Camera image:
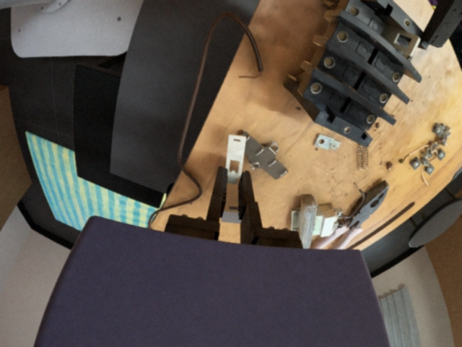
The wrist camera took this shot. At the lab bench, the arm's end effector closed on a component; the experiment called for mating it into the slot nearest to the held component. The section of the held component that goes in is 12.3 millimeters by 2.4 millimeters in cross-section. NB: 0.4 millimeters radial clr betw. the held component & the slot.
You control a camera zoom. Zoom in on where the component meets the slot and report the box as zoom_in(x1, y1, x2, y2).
zoom_in(170, 120, 290, 240)
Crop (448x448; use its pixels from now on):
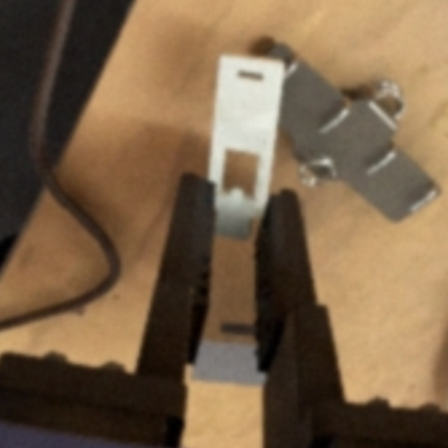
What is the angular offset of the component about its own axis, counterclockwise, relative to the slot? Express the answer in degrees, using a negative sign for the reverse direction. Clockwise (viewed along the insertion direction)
-12
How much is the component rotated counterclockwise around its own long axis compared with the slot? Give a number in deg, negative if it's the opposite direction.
-12
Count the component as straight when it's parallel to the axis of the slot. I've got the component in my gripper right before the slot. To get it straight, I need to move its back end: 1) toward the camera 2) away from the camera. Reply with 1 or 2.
1
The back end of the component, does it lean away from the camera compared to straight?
Yes
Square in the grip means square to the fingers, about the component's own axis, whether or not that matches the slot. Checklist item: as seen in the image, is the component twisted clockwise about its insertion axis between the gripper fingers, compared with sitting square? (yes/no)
Yes
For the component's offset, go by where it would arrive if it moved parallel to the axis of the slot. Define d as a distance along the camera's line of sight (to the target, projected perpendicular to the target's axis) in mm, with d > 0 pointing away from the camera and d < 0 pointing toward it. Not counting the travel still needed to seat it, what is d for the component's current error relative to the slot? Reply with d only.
8.2
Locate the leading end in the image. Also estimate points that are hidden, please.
(232, 236)
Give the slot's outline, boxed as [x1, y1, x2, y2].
[219, 321, 278, 338]
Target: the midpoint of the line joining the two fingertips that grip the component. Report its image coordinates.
(232, 212)
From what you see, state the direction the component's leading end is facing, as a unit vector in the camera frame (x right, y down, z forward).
[-0.09, 0.88, 0.46]
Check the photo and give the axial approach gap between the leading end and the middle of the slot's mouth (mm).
19.8
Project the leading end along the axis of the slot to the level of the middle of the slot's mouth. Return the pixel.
(222, 297)
